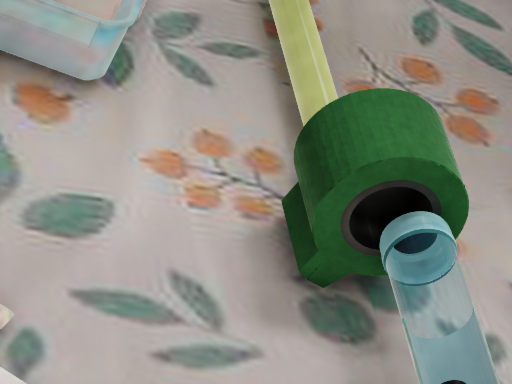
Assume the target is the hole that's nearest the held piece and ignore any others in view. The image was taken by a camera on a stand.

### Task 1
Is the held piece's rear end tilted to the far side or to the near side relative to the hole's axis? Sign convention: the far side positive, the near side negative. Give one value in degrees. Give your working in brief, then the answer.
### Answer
Leading end at [414, 236]
50 mm back along its center line: [439, 318]
If it were straight, that would be at [440, 319]
The difference has a component of 1.8 px to the near side
At about 1.66 px/mm, that's 1.8 / 1.66 = 1.1 mm
Its rear end leans asin(1.1 / 50) = 1° that way, so its leading end points to the far side
So: -1
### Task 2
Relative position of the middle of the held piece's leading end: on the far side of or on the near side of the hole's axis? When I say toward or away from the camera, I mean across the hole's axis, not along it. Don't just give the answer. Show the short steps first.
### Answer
Leading end at [414, 236], hole at [391, 218]
Gap along the axis ≈ 4.1 mm
Pushed straight in, it lands at [412, 229]
Its miss has a component of 16.5 px to the far side
Scale that way ≈ 1.67 px/mm
Offset = 16.5 / 1.67 = 9.9 mm
So: Far side
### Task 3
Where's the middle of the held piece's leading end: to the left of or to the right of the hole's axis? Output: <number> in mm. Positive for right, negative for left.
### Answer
7.1
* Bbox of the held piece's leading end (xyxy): [379, 209, 448, 262]
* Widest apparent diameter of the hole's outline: 85 px
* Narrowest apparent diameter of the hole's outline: 60 px
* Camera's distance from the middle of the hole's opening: 87.4 cm
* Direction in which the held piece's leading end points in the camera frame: [-0.15, -0.65, 0.75]
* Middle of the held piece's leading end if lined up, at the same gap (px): [393, 225]
